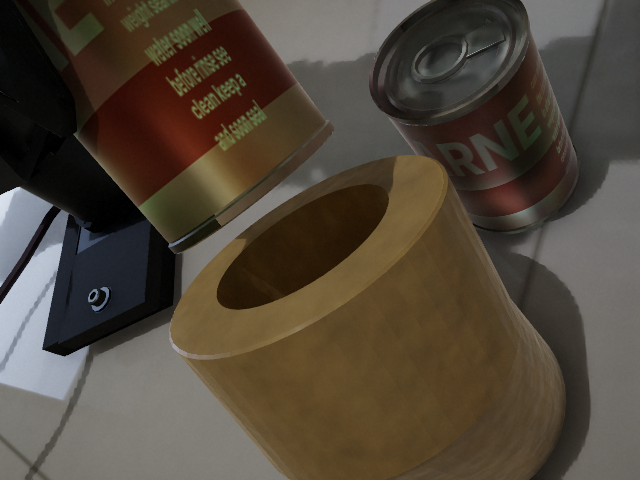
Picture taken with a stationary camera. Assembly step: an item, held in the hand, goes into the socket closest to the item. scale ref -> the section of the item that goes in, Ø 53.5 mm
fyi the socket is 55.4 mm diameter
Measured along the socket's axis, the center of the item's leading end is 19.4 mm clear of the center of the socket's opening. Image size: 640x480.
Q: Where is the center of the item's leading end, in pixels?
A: (254,189)

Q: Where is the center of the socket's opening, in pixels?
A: (299,241)

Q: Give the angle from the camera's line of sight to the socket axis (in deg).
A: 70°

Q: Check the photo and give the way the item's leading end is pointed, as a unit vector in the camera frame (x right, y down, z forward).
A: [0.60, 0.76, 0.24]

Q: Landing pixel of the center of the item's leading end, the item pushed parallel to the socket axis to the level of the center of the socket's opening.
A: (292,246)

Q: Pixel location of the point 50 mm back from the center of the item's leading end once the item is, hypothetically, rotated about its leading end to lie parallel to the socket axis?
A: (137,14)

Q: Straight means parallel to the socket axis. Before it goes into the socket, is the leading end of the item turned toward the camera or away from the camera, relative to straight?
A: toward

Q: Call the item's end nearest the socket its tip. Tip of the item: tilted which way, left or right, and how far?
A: 5° to the right

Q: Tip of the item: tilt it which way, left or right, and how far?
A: 5° to the left
